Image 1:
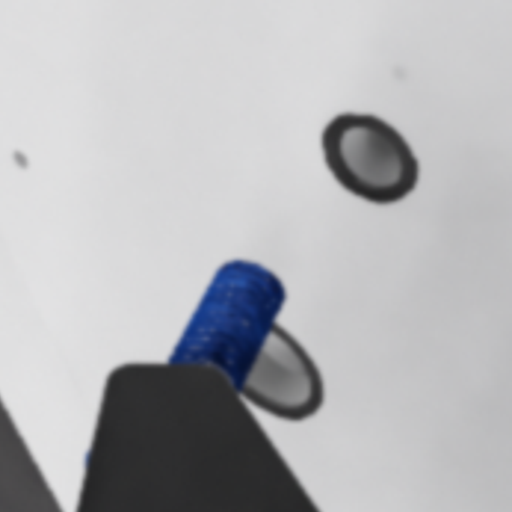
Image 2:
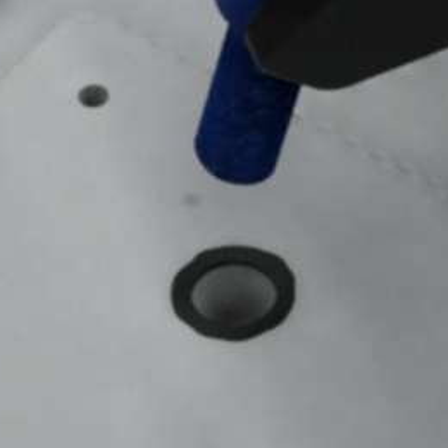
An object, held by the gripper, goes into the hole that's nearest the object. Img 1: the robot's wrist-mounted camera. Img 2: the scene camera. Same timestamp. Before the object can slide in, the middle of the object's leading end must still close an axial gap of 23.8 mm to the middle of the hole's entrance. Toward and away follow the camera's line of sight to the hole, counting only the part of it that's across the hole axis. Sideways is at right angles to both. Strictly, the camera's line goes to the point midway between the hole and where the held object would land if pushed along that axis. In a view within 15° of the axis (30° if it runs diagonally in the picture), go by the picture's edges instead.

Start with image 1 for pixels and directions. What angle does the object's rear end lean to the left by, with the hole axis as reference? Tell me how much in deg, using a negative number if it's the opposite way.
-12
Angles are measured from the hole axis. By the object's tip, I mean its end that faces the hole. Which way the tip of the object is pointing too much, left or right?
It points too much to the left.
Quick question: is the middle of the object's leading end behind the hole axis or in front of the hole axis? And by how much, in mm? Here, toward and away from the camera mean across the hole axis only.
behind, 2.6 mm
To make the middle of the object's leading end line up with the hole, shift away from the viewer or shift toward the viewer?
toward
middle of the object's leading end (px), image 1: (251, 284)
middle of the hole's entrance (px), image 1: (368, 159)
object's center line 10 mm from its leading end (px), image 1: (216, 349)
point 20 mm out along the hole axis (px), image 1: (277, 251)
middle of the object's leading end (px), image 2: (234, 155)
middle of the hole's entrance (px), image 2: (233, 292)
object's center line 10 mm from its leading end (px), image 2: (255, 81)
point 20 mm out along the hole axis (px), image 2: (229, 162)
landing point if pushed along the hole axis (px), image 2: (239, 311)
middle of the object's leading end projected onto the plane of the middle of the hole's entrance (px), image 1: (360, 172)
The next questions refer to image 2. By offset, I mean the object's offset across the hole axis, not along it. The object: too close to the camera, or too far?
Too close
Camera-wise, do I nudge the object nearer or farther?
farther
